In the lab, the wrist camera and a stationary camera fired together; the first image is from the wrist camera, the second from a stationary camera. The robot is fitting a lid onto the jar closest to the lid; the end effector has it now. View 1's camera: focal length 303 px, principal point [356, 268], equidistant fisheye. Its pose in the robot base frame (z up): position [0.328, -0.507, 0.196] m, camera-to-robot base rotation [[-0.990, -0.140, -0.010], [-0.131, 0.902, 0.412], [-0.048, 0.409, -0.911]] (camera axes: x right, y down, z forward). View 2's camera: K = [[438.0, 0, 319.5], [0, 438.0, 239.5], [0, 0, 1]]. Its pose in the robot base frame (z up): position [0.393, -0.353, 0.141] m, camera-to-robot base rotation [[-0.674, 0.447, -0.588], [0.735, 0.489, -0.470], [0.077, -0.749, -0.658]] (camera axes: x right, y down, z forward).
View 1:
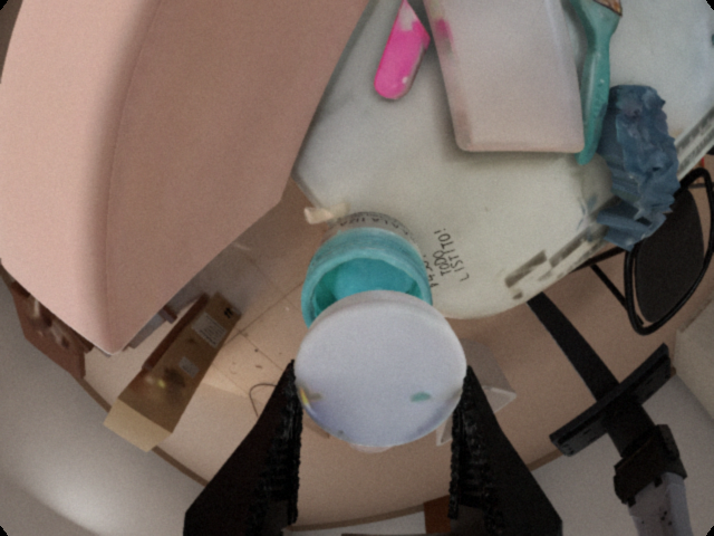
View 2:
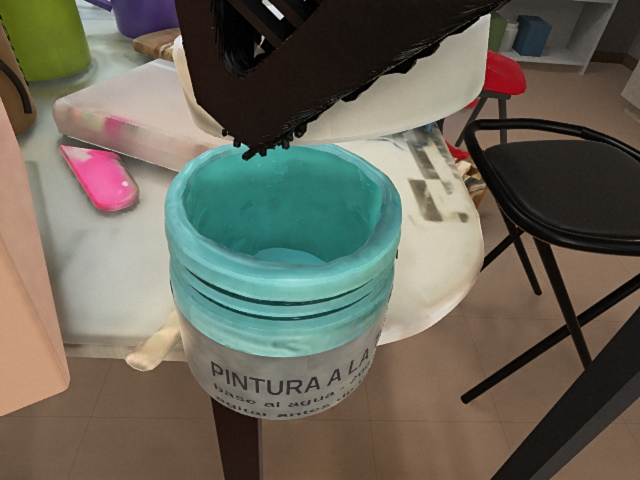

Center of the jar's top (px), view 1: [366, 313]
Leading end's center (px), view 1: [379, 366]
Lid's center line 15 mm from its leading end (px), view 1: [380, 385]
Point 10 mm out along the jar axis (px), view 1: [365, 325]
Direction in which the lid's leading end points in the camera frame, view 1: [0.06, -0.19, 0.98]
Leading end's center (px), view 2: [333, 89]
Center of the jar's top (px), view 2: [287, 190]
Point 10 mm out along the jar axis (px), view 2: [288, 160]
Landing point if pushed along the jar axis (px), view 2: [322, 191]
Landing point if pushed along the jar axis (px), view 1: [379, 326]
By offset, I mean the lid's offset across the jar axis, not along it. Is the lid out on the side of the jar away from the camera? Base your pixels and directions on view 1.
Yes
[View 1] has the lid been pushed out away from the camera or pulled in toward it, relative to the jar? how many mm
pushed out away from the camera, 8 mm
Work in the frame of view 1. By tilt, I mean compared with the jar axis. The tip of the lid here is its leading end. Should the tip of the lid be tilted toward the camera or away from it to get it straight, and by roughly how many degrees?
Toward the camera, 13°
